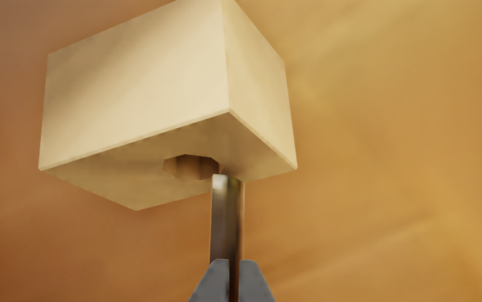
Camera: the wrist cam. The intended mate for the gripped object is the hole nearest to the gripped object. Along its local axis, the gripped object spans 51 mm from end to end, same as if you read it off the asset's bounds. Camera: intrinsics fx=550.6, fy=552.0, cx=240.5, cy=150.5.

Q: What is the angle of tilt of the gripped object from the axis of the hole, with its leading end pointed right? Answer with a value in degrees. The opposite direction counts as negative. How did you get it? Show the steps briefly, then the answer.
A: Leading end at [228, 177]
10 mm back along its center line: [227, 222]
If it were straight, that would be at [231, 220]
The difference has a component of 4.2 px left
At about 4.62 px/mm, that's 4.2 / 4.62 = 0.9 mm
Its tail end leans asin(0.9 / 10) = 5° that way, so its leading end points right
Answer: 5
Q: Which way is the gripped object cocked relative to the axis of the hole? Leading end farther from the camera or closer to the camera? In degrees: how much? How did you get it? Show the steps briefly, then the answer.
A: If it were straight, the gripped object would be seen about 68° from end-on
It's seen about 74° from end-on
Its tail end leans 74 - 68 = 6° farther from the camera, so its leading end points closer to the camera
Answer: 6° closer
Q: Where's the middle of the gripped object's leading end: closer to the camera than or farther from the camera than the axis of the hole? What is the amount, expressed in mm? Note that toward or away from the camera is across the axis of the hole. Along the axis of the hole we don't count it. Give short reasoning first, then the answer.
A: Leading end at [228, 177], hole at [193, 167]
Gap along the axis ≈ 1.9 mm
Pushed straight in, it lands at [227, 169]
Its miss has a component of 3.8 px farther from the camera
Scale that way ≈ 1.77 px/mm
Offset = 3.8 / 1.77 = 2.1 mm
Answer: 2.1 mm farther
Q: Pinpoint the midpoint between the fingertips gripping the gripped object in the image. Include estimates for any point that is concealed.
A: [234, 282]
